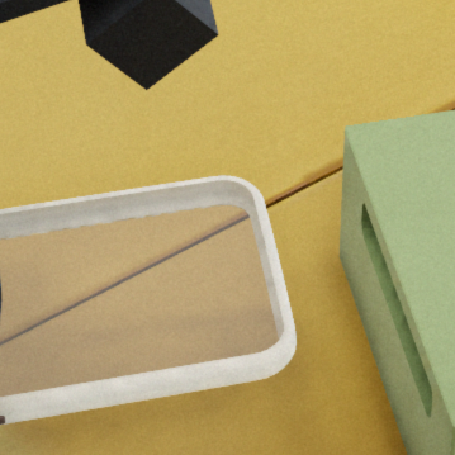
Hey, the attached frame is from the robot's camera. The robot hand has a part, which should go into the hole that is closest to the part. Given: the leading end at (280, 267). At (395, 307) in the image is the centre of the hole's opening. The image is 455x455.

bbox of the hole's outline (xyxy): [361, 198, 433, 424]
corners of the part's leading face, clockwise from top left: (261, 183), (298, 334), (300, 355), (263, 204)
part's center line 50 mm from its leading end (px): (106, 295)
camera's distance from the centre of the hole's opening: 67.9 cm
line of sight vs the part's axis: 85°
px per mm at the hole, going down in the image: 3.4
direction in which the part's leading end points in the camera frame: [0.98, -0.16, 0.13]
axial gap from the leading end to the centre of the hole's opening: 33.9 mm
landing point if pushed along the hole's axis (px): (394, 248)
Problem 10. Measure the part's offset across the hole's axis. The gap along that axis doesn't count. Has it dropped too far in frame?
No
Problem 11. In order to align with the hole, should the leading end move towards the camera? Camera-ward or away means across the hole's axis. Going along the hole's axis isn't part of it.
no
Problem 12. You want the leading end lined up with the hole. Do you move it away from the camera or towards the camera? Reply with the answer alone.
away
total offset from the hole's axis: 20.9 mm
